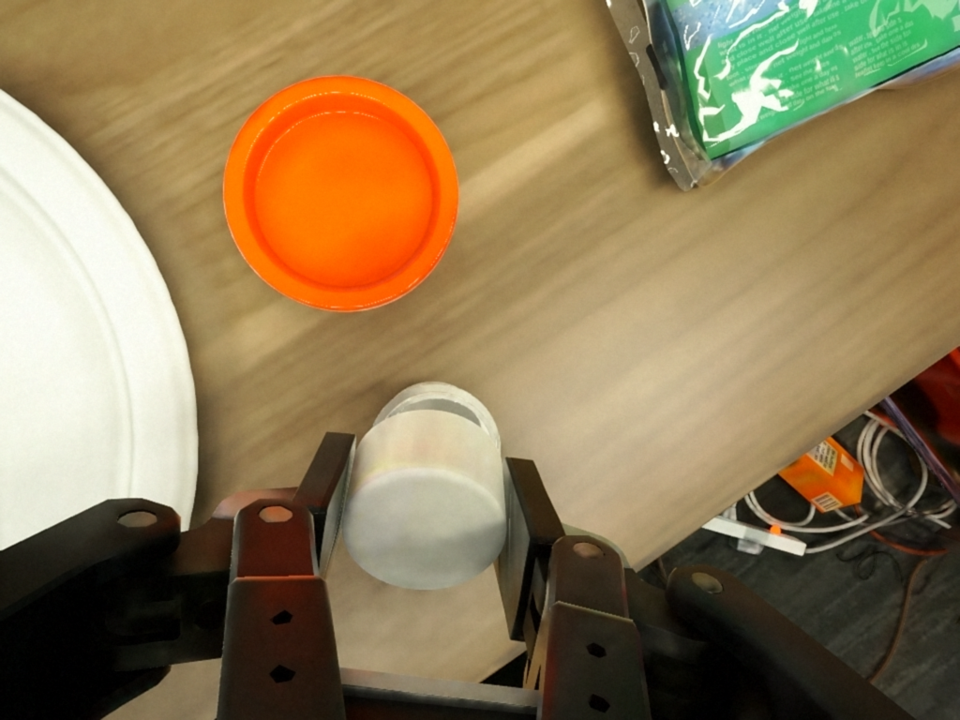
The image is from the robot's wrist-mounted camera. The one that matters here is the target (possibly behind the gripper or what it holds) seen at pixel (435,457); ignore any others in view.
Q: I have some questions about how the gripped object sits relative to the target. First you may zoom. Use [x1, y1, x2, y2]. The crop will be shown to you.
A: [300, 350, 530, 580]
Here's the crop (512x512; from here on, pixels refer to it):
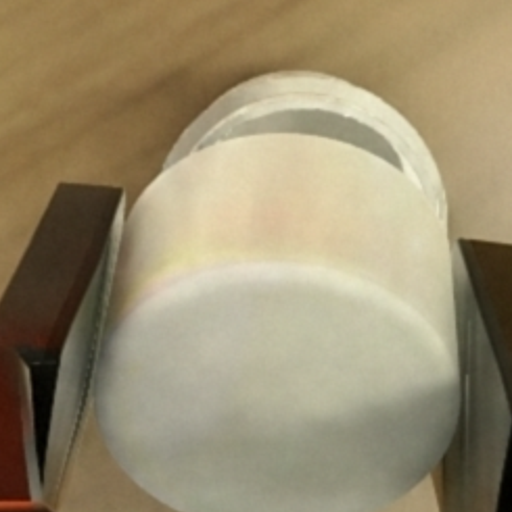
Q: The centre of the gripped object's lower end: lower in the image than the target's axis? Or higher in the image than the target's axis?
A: lower
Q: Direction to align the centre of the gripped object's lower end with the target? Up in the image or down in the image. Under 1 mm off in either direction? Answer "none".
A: up
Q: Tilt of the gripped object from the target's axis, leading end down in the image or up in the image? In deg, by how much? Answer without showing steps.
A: up, 31 deg
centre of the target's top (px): (302, 239)
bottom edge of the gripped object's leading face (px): (289, 389)
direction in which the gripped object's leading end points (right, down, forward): [-0.03, -0.51, 0.86]
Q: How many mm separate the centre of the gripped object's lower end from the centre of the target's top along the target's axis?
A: Can't tell exactly when looking along the axis: roughly 3 to 20 mm. A side view would help.
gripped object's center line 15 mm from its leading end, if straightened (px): (285, 295)
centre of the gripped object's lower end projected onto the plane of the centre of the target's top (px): (285, 253)
